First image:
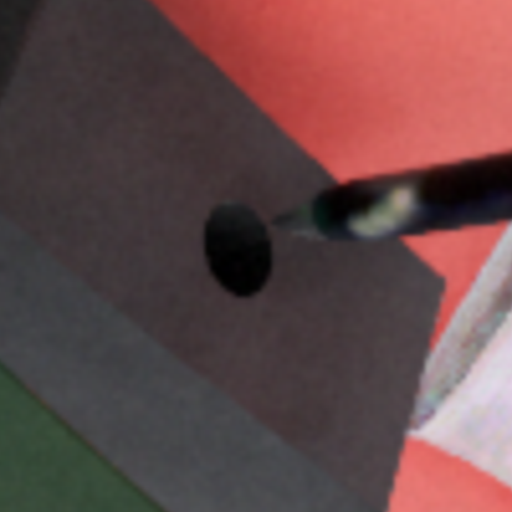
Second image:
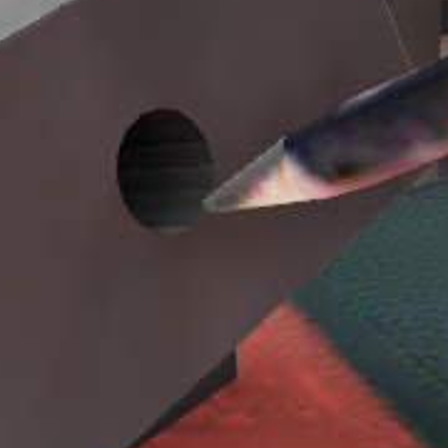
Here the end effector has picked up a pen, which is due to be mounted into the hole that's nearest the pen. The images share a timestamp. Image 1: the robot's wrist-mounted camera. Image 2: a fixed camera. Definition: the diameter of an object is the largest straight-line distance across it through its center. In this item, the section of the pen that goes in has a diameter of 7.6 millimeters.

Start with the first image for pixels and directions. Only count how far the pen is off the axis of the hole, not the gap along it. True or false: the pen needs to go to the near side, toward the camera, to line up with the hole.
True

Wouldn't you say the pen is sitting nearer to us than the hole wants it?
No

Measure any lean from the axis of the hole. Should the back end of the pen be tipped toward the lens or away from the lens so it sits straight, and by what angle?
Away from the lens, 15°

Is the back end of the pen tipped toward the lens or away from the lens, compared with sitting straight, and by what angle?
Toward the lens, 15°

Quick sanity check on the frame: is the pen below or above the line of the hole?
Above

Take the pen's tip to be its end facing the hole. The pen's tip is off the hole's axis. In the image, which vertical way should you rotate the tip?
Down
